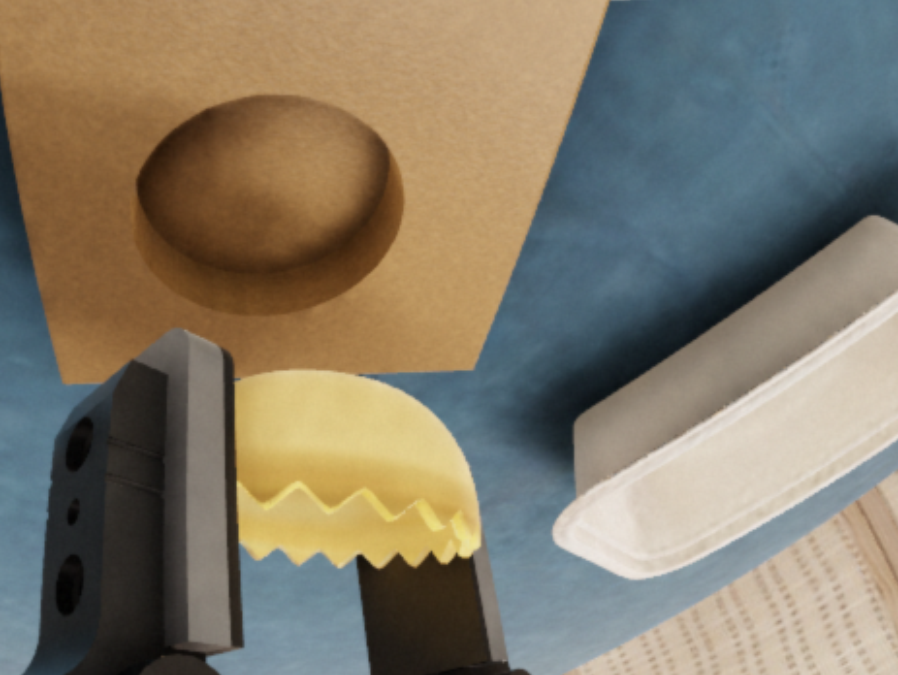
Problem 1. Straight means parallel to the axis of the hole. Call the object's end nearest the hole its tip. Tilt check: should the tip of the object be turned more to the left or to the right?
left

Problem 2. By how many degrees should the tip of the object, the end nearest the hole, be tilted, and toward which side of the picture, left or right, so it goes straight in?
13° to the left

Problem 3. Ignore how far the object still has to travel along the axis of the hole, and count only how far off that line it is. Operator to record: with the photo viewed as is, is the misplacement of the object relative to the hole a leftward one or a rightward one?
Rightward

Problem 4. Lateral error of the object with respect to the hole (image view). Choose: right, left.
Right

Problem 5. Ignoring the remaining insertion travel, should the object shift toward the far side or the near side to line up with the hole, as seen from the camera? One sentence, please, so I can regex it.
It should shift toward the near side.

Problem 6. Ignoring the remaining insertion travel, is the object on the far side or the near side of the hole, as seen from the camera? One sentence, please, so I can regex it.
It is on the far side.

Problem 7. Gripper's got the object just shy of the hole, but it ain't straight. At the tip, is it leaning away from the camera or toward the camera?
Toward

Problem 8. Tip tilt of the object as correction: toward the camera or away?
As correction, the tip should be tilted 16° away from the camera.
